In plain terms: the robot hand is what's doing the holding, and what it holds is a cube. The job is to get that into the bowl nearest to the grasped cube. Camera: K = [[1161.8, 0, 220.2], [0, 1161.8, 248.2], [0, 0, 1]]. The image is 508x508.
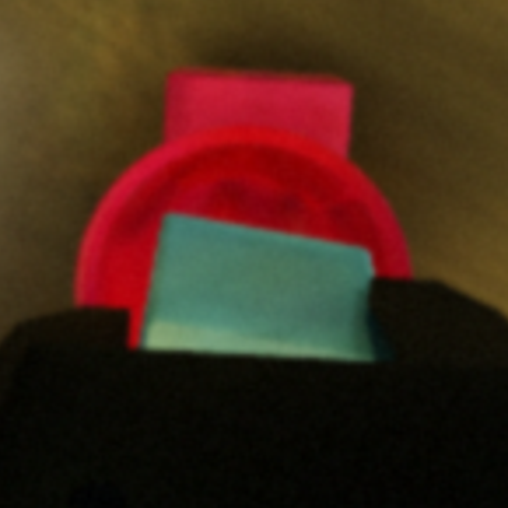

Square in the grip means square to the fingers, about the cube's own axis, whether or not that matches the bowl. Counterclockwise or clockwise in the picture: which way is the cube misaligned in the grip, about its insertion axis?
clockwise

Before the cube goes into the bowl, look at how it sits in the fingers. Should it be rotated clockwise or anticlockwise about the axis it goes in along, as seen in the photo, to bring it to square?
It should be rotated anticlockwise.

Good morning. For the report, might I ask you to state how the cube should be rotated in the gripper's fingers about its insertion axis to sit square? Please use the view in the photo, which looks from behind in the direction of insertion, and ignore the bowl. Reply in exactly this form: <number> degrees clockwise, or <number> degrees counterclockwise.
8 degrees counterclockwise

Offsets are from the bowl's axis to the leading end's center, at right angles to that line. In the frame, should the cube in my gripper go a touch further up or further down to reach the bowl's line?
down

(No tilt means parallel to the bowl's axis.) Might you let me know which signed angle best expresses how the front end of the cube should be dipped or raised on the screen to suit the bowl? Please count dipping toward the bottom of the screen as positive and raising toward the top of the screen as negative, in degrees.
+17°
